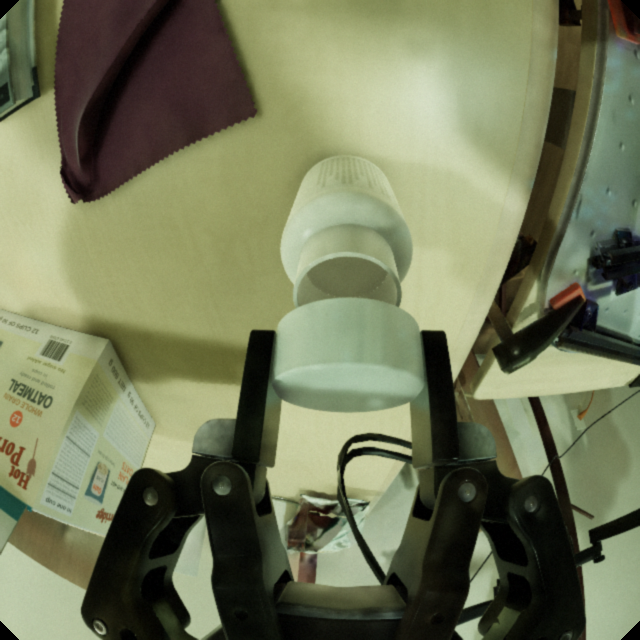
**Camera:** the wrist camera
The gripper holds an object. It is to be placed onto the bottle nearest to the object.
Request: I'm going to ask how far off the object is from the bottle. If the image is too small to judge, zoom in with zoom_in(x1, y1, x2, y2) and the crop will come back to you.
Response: zoom_in(260, 210, 470, 420)
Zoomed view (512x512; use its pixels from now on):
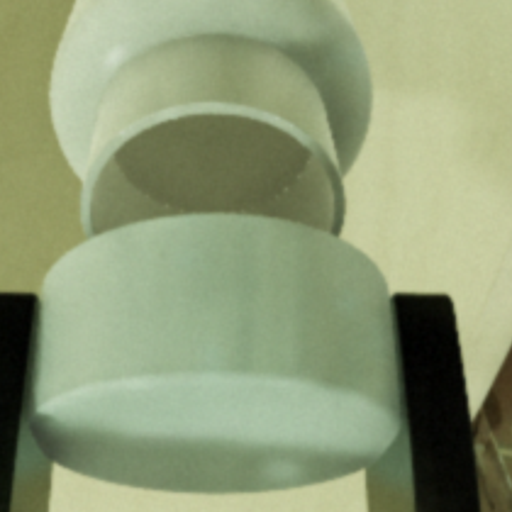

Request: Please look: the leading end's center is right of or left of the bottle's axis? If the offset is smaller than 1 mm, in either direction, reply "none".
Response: none

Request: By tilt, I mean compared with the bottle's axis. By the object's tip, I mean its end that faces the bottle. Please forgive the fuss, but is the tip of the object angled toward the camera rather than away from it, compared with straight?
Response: Yes

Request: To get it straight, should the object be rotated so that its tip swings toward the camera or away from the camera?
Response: Away from the camera

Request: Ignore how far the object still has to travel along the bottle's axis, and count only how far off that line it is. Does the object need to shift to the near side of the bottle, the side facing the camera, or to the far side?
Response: near

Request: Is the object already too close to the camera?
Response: No

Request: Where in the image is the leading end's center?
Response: (214, 312)

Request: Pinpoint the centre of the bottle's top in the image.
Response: (213, 218)

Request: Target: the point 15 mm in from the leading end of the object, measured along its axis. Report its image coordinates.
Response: (214, 424)

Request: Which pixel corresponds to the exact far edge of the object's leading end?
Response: (214, 379)

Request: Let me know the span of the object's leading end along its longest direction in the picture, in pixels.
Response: 348 px

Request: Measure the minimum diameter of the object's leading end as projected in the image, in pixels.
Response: 167 px

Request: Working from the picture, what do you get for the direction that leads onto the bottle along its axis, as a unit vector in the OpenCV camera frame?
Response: [0.06, -0.69, 0.72]

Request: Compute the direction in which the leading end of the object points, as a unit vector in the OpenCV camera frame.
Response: [0.05, -0.86, 0.52]

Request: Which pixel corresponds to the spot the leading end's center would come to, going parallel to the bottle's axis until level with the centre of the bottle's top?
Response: (214, 268)

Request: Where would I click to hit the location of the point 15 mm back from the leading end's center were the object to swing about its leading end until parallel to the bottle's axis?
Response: (214, 408)

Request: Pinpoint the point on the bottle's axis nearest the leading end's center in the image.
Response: (213, 262)
